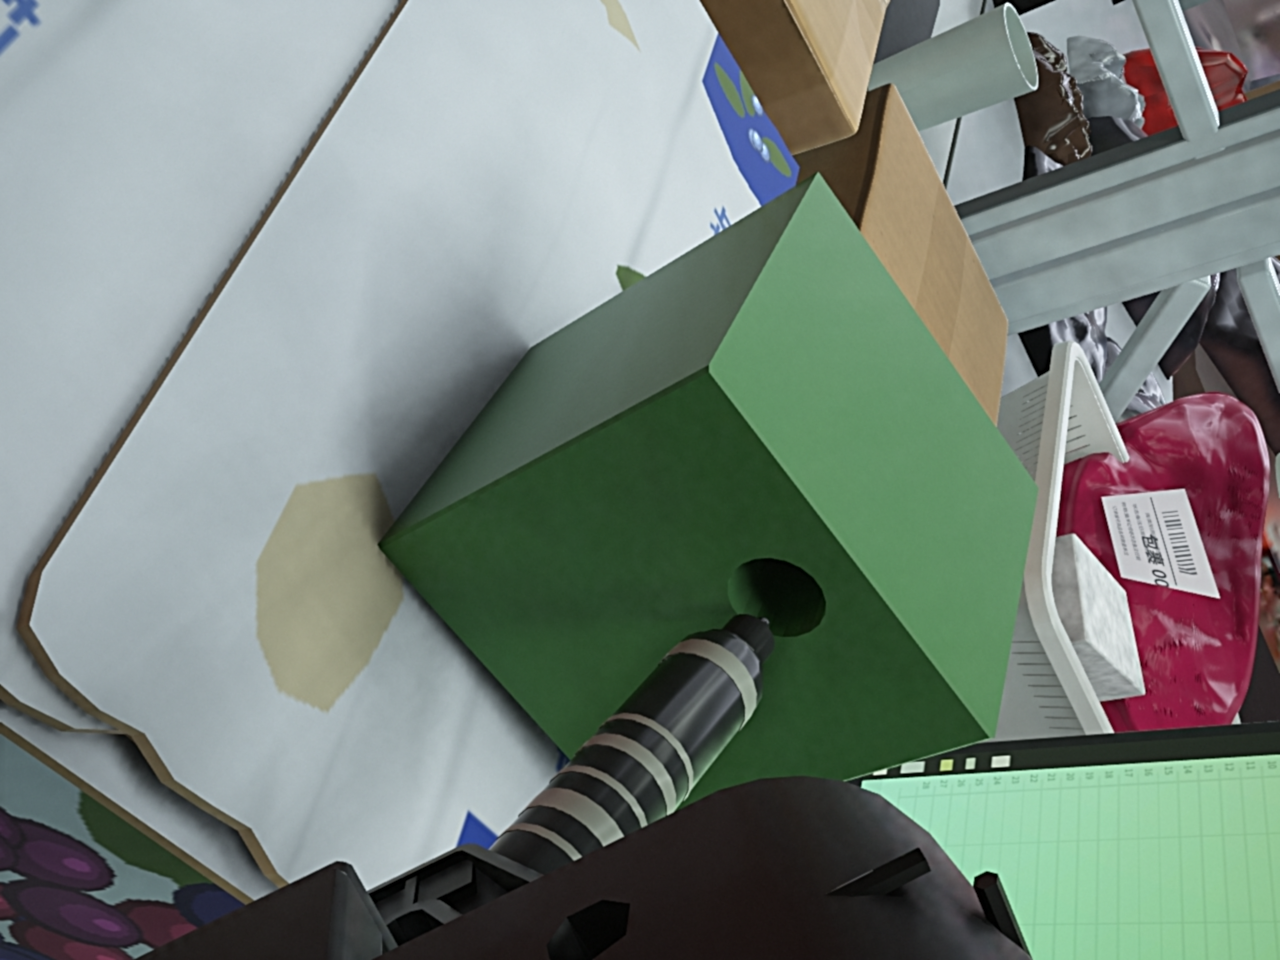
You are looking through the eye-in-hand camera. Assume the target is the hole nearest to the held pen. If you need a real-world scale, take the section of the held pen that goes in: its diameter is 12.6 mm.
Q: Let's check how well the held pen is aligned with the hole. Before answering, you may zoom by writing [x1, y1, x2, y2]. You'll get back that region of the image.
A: [510, 490, 960, 940]
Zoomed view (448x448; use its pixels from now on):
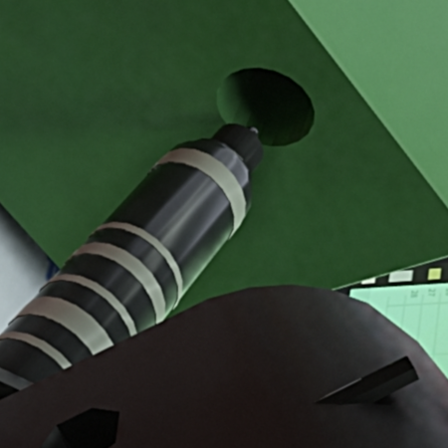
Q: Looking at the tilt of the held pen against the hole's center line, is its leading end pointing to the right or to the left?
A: right
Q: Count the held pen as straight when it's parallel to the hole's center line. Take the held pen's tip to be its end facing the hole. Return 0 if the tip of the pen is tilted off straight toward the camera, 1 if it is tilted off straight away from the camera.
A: 1
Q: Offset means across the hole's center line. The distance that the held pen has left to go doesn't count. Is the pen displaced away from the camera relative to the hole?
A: Yes
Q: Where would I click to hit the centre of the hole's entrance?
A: (265, 107)
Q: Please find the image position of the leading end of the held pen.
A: (253, 129)
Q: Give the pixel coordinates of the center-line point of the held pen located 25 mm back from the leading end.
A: (160, 238)
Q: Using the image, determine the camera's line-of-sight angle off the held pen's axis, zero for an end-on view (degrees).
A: 43
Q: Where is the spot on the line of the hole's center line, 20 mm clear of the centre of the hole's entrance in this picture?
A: (224, 211)
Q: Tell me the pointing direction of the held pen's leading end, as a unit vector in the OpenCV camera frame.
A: [0.51, -0.44, 0.74]
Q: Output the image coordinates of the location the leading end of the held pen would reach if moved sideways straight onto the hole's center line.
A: (261, 117)
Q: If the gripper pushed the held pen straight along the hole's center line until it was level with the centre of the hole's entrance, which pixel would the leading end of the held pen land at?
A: (257, 120)
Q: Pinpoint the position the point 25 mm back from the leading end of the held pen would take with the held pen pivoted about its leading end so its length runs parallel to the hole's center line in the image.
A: (200, 265)
